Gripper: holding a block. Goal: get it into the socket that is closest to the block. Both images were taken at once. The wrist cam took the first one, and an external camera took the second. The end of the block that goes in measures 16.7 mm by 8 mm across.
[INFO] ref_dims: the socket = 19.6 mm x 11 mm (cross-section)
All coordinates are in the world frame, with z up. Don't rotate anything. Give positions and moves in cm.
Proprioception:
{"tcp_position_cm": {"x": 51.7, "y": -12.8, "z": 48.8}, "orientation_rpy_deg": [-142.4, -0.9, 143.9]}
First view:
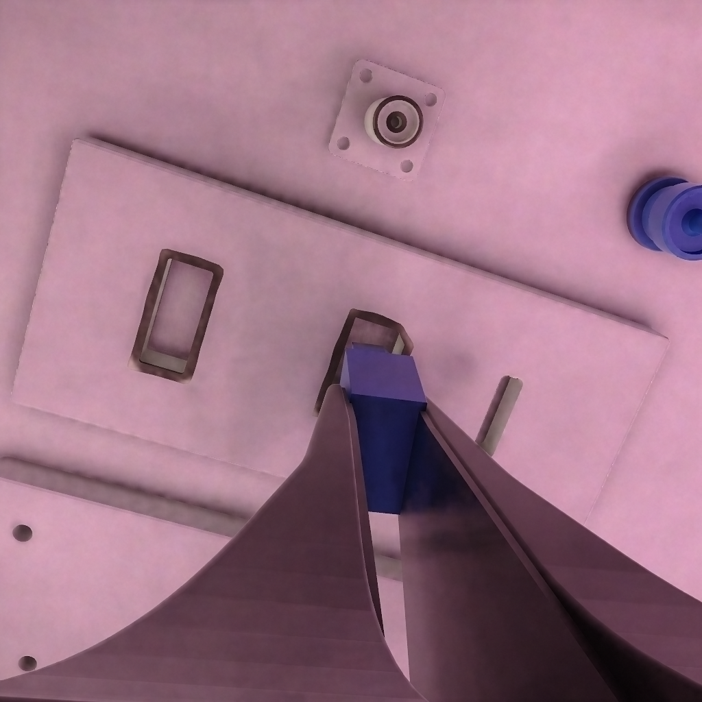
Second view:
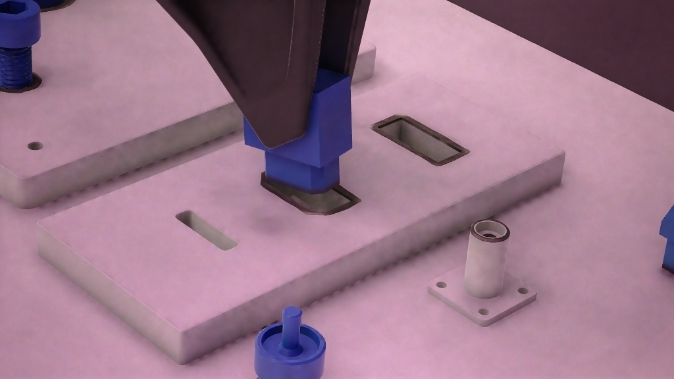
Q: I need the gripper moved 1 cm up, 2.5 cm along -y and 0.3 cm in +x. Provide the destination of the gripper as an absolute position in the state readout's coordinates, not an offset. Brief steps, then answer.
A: Now at {"x": 51.7, "y": -12.8, "z": 48.8}
Move by {"x": 0.3, "y": -2.5, "z": 1.0}
x: 51.7 + 0.3 = 52.0
y: -12.8 - 2.5 = -15.3
z: 48.8 + 1.0 = 49.8
Answer: {"x": 52.0, "y": -15.3, "z": 49.8}
